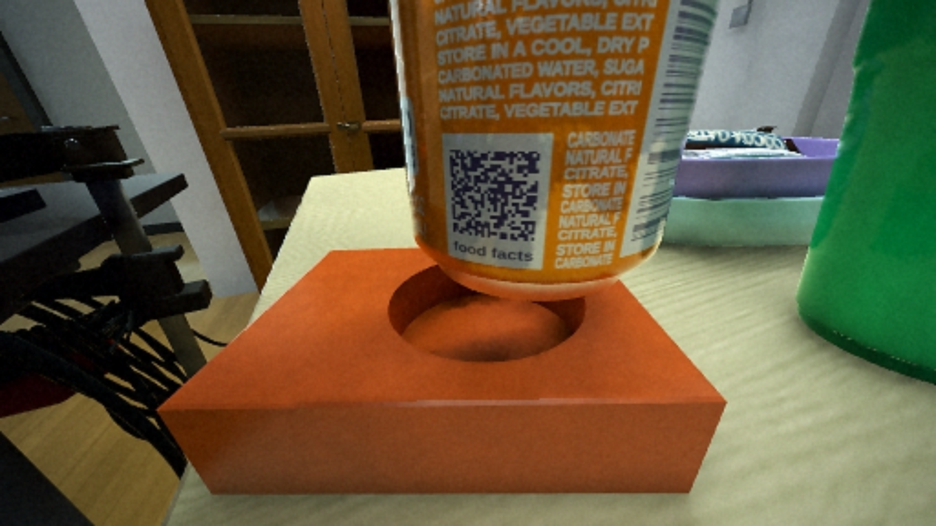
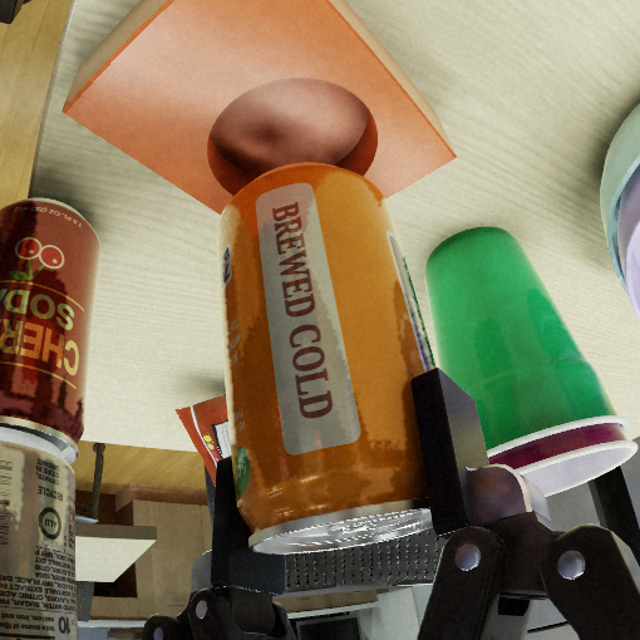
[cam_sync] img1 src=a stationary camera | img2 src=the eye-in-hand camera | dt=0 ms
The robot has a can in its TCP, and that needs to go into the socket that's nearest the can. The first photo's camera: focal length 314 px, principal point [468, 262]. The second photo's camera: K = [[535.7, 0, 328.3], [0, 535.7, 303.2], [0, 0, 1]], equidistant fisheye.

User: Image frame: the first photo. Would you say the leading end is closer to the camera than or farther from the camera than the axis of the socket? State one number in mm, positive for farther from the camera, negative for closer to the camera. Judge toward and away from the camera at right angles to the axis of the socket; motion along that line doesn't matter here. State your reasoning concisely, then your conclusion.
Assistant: The first photo: leading end at [526, 255], socket at [484, 295]
The second photo: leading end at [300, 211], socket at [293, 150]
Let g be the gap along the axis, d the offset away from the first photo's camera, and s the offset to the right in the first photo
s ≈ 11.6 mm
In the first photo it looks 10.0 mm out along the axis: 0.86 g + 0.51 d - 0.04 s = 10.0
In the second photo it looks -0.8 mm across the axis (right is positive): 0.88 d + 0.47 s = -0.8
Solving: g = 16.4 mm, d = -7.1 mm
So: -7.1
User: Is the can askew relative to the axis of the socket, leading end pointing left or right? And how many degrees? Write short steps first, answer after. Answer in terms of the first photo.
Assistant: Leading end at [526, 255]
30 mm back along its center line: [533, 131]
If it were straight, that would be at [530, 131]
The difference has a component of 3.9 px right
At about 4.6 px/mm, that's 3.9 / 4.6 = 0.8 mm
Its rear end leans asin(0.8 / 30) = 2° that way, so its leading end points left
So: left, 2°
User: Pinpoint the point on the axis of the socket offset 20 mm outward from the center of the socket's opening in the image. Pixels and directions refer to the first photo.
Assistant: [483, 233]
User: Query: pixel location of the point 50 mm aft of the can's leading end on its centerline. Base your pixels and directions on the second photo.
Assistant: [323, 340]
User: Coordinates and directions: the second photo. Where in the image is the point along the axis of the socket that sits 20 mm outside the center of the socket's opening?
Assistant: [299, 190]
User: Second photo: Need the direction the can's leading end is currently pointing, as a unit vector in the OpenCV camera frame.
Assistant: [-0.16, -0.84, 0.53]
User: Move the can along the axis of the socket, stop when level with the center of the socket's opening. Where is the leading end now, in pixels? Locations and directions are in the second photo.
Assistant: [295, 179]
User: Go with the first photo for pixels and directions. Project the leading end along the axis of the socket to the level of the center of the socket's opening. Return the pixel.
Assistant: [524, 308]
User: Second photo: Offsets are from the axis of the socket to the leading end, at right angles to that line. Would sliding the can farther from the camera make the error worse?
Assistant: Yes
